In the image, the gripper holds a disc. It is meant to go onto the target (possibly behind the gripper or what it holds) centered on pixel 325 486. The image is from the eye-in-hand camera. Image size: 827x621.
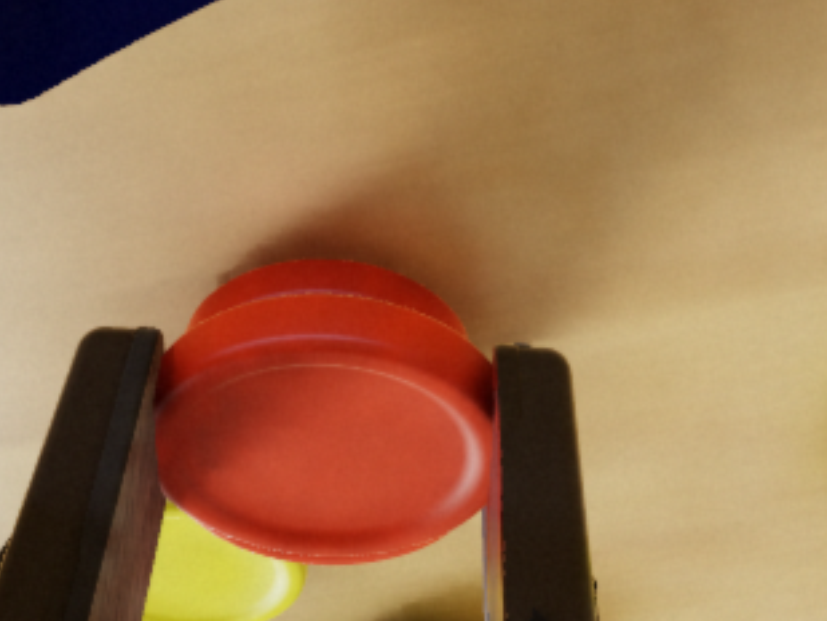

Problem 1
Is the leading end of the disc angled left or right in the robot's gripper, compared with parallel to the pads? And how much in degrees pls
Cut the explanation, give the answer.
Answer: 0°
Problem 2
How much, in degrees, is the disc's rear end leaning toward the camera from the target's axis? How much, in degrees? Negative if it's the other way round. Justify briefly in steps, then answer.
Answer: If it were straight, the disc would be seen about 54° from end-on
It's seen about 54° from end-on
Its rear end leans 54 - 54 = 0°
So: 0
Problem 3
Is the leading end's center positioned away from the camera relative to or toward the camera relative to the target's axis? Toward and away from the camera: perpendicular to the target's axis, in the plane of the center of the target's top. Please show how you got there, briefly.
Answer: Leading end at [329, 406], target at [325, 486]
Gap along the axis ≈ 4.3 mm
Pushed straight on, it lands at [333, 366]
Its miss has a component of 120.1 px toward the camera
Scale that way ≈ 6.18 px/mm
Offset = 120.1 / 6.18 = 19.4 mm
So: toward
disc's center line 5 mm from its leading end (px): [325, 455]
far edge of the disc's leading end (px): [321, 506]
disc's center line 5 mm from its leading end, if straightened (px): [325, 455]
